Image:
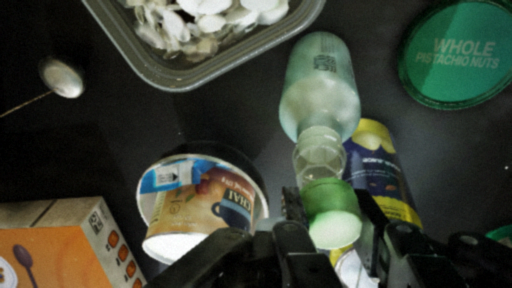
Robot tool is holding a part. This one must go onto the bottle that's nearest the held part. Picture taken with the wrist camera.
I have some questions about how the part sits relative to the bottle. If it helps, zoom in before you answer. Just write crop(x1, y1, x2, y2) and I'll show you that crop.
crop(270, 140, 380, 250)
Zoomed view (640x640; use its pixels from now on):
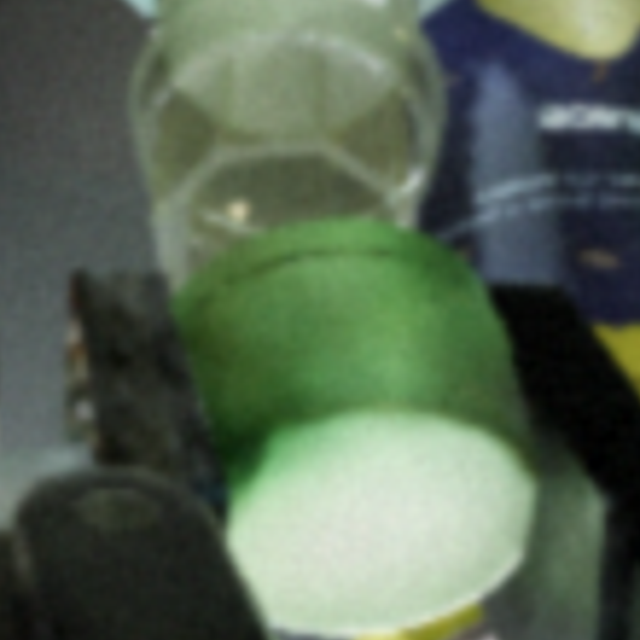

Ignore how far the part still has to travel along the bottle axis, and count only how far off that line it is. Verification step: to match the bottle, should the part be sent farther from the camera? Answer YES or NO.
NO

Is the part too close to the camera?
No.

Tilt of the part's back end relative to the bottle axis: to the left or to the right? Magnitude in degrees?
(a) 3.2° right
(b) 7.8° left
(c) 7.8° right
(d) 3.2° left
c

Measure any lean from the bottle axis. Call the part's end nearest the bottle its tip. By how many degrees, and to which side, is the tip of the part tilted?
7.8° to the left

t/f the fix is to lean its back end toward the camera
true

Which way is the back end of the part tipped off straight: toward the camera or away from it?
The back end is tipped away from the camera.

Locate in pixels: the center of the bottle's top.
[285, 246]

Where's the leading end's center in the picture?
[323, 341]

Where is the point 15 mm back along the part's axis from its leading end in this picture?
[356, 497]

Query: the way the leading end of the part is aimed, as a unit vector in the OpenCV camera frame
[0.00, -0.60, 0.80]

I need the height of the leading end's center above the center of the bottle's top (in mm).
5.2 mm

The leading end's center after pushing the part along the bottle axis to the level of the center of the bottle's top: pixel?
[322, 297]

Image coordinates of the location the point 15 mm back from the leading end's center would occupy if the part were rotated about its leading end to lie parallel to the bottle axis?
[326, 482]
